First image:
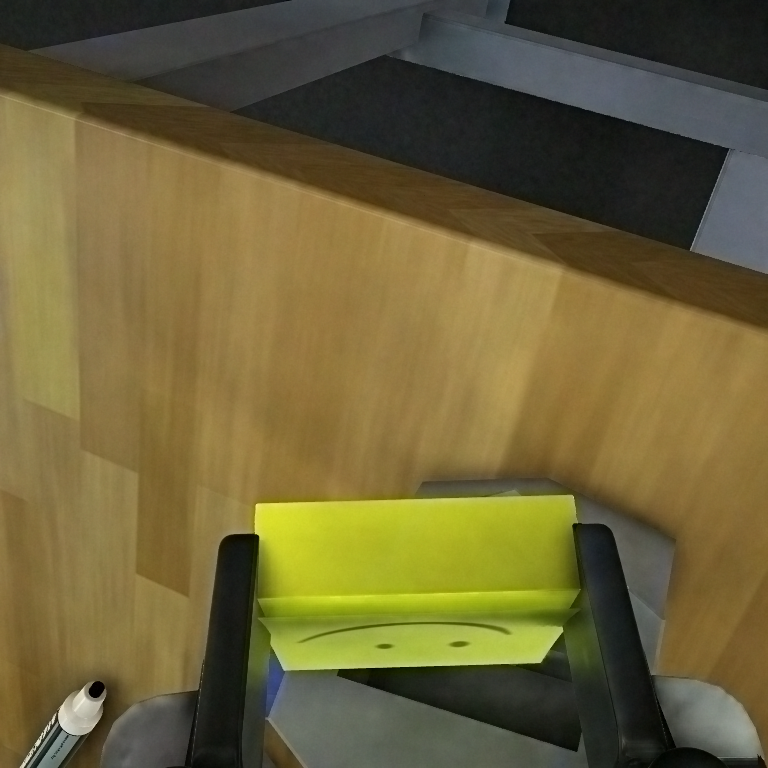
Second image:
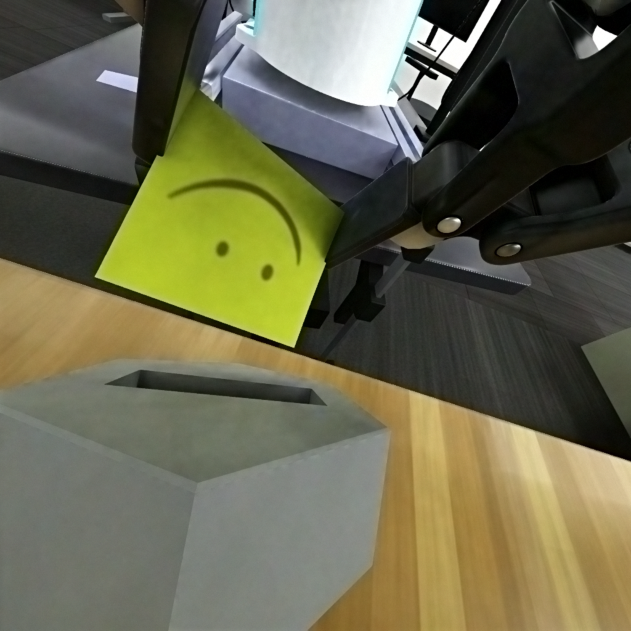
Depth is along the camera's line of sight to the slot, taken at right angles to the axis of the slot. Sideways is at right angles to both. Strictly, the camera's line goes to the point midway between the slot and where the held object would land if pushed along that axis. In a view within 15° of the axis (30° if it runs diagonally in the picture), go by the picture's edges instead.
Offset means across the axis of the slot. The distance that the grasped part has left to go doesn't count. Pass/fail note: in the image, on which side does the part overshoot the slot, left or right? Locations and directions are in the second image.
Left
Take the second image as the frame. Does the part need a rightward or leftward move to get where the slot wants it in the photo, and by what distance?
Rightward, 9.3 mm
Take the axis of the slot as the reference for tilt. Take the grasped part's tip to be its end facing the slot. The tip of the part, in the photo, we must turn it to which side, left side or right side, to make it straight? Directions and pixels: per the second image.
right
